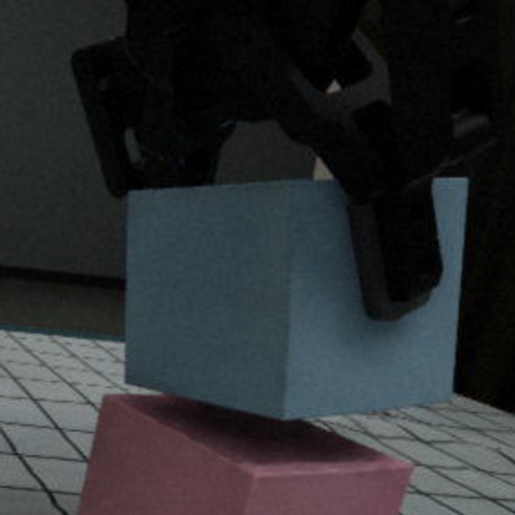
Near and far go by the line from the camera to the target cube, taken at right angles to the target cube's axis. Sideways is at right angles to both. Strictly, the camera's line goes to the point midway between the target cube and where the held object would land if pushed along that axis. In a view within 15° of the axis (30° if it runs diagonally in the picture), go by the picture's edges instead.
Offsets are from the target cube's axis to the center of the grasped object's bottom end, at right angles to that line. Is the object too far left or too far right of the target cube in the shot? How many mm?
Right, 5.5 mm
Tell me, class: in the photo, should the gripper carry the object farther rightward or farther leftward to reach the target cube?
It should carry it farther leftward.
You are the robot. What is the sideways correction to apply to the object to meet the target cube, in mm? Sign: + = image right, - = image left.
-5.5 mm
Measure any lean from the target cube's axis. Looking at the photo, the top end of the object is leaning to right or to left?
left
